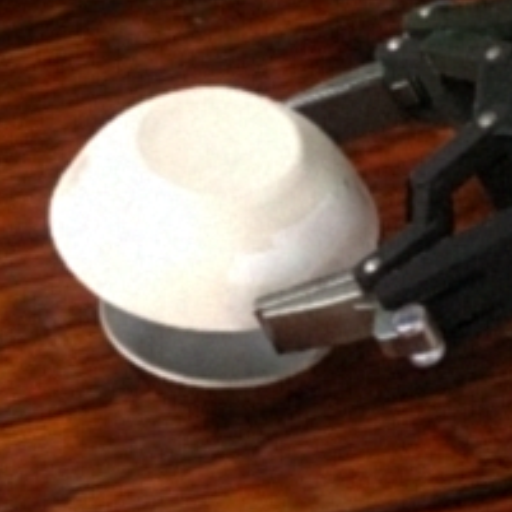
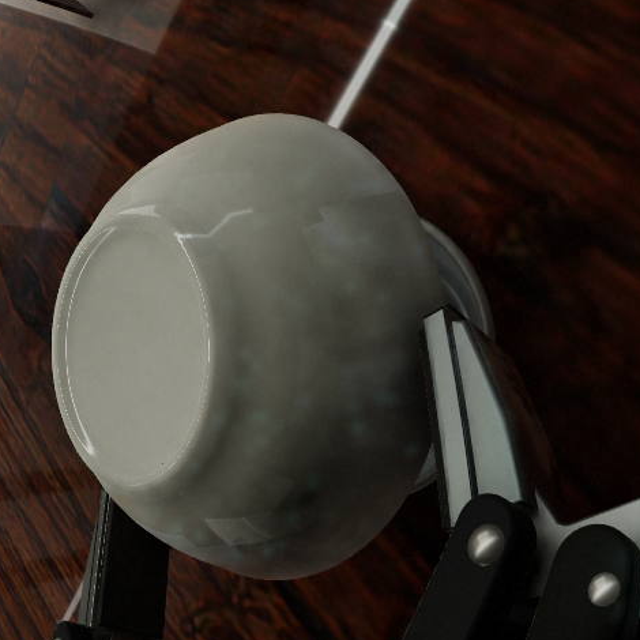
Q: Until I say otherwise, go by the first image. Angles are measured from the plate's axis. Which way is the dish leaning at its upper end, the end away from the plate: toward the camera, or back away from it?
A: Toward the camera

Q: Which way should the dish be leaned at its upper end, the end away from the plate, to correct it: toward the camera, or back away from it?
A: Back away from it

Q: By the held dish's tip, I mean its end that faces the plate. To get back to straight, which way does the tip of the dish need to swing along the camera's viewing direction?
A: Toward the camera

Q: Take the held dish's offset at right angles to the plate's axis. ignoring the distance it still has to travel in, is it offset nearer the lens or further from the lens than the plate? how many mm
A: nearer the lens, 4 mm

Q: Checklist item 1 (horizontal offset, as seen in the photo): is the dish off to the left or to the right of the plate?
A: Left

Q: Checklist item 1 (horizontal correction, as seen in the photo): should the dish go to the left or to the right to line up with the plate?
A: Right

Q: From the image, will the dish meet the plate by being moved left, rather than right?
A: No
